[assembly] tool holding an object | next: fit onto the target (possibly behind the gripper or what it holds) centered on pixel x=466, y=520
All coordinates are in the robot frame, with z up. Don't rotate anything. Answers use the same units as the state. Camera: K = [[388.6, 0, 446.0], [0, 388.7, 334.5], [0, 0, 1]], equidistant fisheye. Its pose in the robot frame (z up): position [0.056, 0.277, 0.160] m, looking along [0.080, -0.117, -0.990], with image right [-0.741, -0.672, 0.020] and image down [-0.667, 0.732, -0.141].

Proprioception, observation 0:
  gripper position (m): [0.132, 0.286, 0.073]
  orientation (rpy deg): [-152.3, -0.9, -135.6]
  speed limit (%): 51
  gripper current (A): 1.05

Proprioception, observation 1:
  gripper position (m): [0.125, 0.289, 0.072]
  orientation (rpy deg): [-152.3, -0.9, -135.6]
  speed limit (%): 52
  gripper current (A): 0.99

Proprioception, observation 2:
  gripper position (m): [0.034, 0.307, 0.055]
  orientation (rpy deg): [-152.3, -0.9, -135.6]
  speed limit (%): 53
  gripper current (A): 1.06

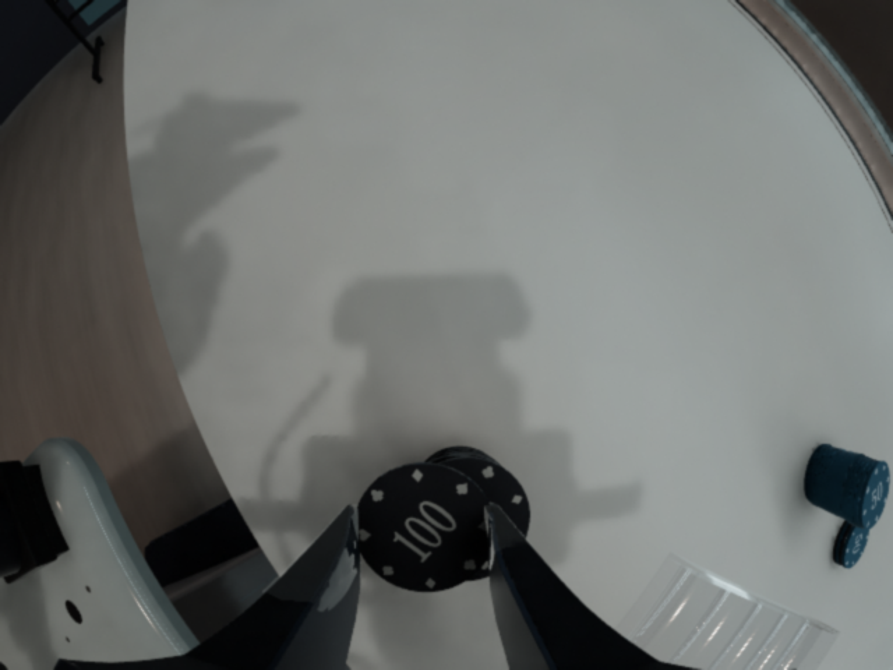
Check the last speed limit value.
53%

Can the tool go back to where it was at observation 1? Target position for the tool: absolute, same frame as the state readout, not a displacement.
[0.125, 0.289, 0.072]
